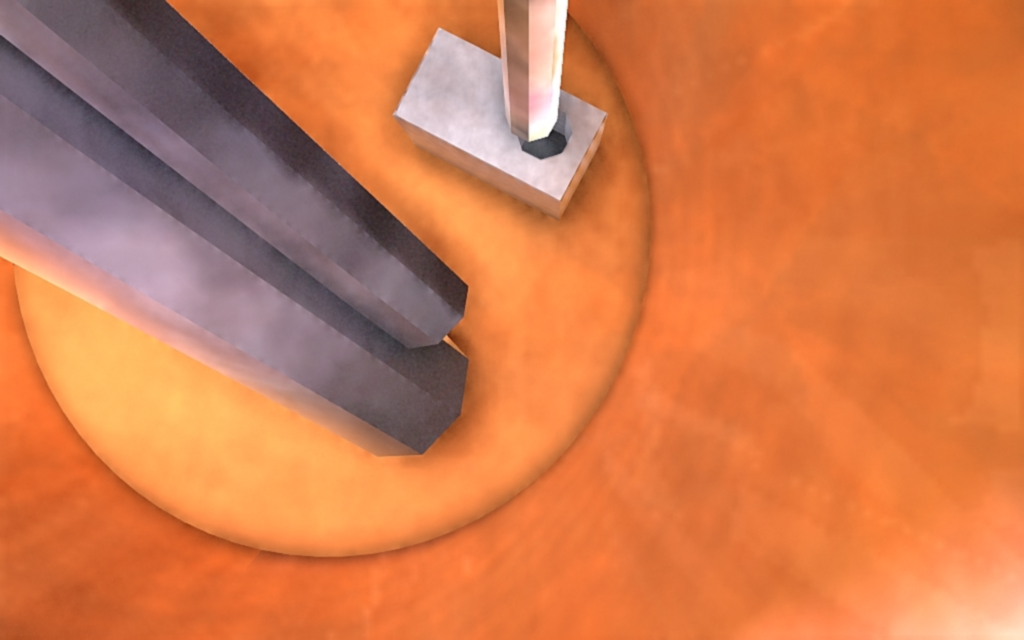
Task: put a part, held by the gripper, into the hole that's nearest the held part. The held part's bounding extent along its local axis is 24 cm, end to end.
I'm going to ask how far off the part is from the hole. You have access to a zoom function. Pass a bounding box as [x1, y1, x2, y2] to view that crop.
[400, 0, 620, 220]
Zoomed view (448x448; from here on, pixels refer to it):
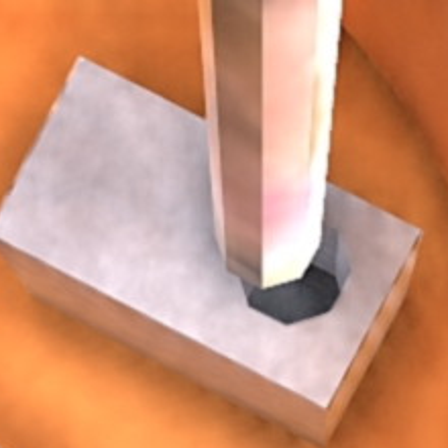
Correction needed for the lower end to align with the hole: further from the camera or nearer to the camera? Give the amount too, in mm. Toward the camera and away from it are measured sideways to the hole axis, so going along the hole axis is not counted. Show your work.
Lower end at (267, 240), hole at (293, 268)
Gap along the axis ≈ 1.6 mm
Pushed straight in, it lands at (268, 245)
Its miss has a component of 25.4 px further from the camera
Scale that way ≈ 9.93 px/mm
Offset = 25.4 / 9.93 = 2.6 mm
=> 2.6 mm nearer
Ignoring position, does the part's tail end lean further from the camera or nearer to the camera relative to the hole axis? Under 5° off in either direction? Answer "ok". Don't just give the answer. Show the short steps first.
Lower end at (267, 240)
20 mm back along its center line: (263, 137)
If it were straight, that would be at (261, 168)
The difference has a component of 30.9 px further from the camera
At about 11.72 px/mm, that's 30.9 / 11.72 = 2.6 mm
Its tail end leans asin(2.6 / 20) = 7° that way, so its lower end points nearer to the camera
=> further
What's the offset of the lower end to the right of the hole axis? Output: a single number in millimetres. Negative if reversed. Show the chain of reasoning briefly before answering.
Lower end at (267, 240), hole at (293, 268)
Gap along the axis ≈ 1.6 mm
Pushed straight in, it lands at (268, 245)
Its miss has a component of 24.1 px to the left
Scale that way ≈ 9.98 px/mm
Offset = 24.1 / 9.98 = 2.4 mm
=> -2.4
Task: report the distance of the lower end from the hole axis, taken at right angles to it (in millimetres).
3.5
